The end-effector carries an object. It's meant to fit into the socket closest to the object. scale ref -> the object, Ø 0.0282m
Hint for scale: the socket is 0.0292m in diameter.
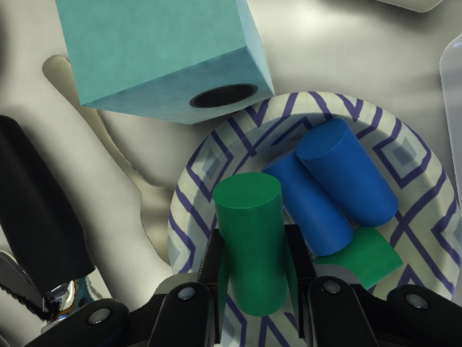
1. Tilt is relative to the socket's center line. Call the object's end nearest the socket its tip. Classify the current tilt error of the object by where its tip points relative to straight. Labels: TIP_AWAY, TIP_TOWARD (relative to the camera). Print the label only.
TIP_TOWARD
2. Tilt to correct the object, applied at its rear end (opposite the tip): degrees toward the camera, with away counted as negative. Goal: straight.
23°
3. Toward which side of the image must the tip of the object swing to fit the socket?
Left
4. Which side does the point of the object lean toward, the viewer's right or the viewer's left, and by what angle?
The viewer's right, 5°
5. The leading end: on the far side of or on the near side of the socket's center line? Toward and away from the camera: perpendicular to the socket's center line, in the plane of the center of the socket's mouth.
near side
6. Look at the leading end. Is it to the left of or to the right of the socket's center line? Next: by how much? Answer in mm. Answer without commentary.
0.2 mm left
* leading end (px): [246, 187]
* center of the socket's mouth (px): [224, 97]
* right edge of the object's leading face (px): [280, 181]
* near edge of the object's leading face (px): [249, 207]
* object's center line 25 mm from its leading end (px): [253, 235]
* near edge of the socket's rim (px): [222, 87]
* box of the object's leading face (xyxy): [212, 171, 281, 208]
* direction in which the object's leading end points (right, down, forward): [-0.11, -0.92, -0.37]
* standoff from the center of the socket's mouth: 42.4 mm
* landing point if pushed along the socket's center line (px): [221, 87]
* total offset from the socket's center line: 15.7 mm
